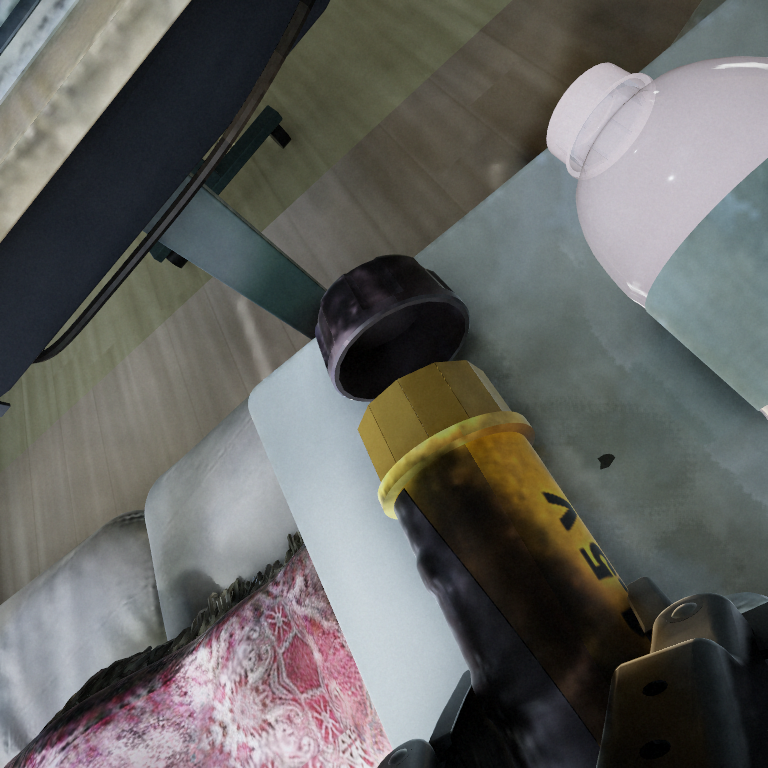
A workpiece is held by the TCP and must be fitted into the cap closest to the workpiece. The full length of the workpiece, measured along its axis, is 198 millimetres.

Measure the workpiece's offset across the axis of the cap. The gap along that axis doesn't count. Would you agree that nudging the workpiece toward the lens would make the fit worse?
No
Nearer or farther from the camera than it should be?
farther
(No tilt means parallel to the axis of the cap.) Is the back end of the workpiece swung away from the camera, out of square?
No
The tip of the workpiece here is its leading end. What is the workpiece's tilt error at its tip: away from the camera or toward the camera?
The tip is off by 4° away from the camera.
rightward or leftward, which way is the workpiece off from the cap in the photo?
leftward
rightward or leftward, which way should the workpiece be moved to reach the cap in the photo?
rightward
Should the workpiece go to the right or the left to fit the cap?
It should go to the right.
